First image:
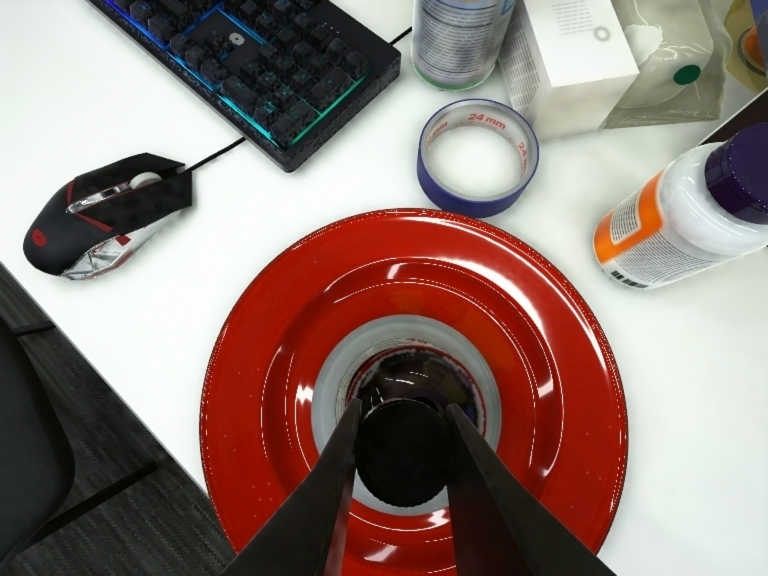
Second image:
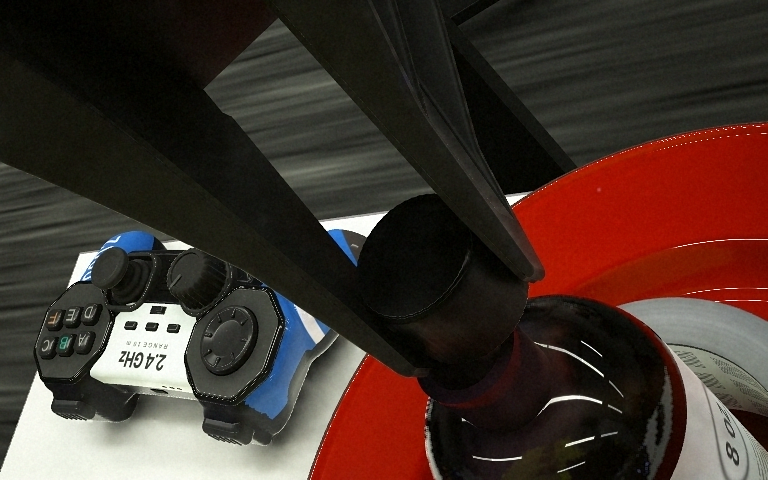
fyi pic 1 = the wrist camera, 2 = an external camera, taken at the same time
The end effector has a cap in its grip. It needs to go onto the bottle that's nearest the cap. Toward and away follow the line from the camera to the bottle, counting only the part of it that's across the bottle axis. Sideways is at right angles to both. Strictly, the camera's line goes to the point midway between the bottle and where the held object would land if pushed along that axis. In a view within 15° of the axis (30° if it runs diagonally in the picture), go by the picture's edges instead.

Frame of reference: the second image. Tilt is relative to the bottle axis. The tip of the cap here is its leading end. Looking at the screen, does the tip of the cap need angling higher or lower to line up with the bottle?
Lower

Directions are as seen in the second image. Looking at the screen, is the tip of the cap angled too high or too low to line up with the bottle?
Too high

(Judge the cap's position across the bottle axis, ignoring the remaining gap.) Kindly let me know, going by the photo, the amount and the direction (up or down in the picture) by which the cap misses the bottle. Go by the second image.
Up, 8 mm

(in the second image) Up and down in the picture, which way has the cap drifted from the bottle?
Up
